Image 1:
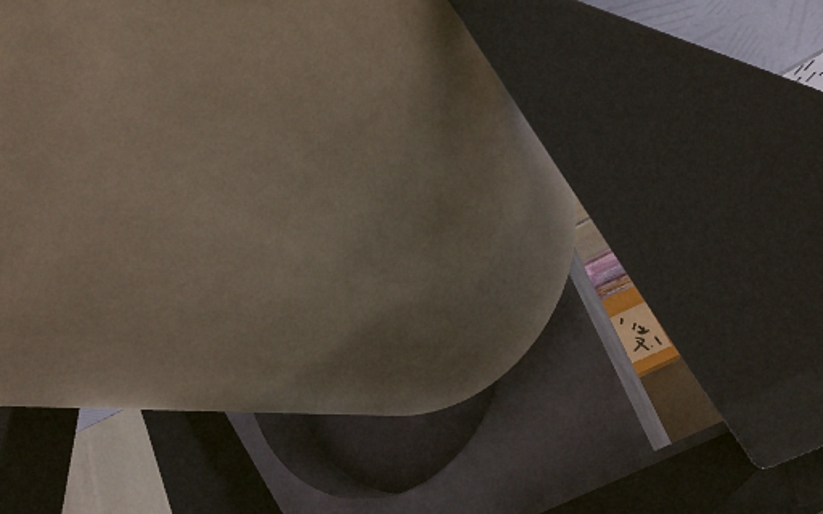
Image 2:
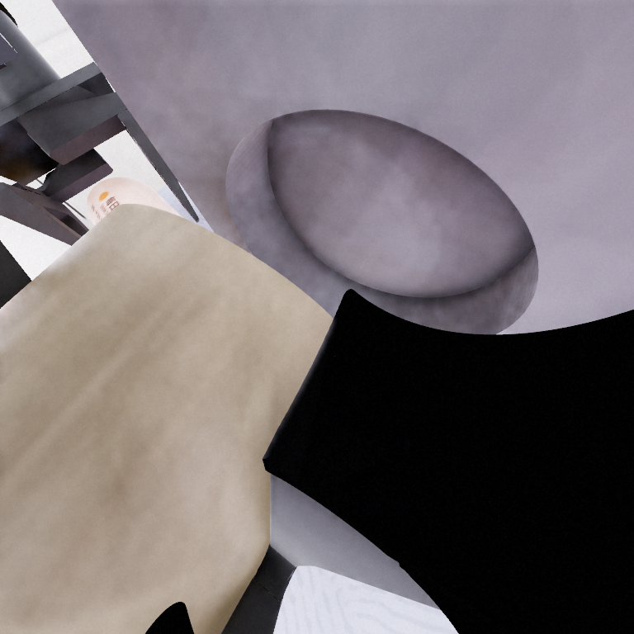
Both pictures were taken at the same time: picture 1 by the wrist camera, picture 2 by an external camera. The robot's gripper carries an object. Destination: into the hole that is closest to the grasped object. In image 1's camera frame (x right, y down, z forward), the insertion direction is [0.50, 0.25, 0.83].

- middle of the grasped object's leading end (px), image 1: [406, 238]
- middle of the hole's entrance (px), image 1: [361, 335]
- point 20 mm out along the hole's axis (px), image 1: [310, 322]
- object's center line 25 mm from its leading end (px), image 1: [338, 202]
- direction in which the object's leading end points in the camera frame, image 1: [0.50, 0.24, 0.83]
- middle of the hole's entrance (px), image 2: [351, 275]
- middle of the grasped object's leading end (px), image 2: [247, 303]
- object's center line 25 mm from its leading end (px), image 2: [198, 374]
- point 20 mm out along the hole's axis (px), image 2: [318, 337]
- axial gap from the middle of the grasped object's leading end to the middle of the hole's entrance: 17.4 mm
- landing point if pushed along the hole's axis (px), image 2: [275, 261]
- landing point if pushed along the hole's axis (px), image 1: [443, 258]

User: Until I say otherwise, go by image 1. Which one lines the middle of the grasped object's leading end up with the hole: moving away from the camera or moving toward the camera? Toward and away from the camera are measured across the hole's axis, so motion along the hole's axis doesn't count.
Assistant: away

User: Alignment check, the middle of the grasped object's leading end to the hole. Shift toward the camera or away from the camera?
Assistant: away

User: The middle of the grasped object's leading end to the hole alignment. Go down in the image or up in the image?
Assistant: down

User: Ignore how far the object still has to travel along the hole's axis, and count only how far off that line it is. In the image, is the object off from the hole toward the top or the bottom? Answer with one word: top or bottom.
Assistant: top
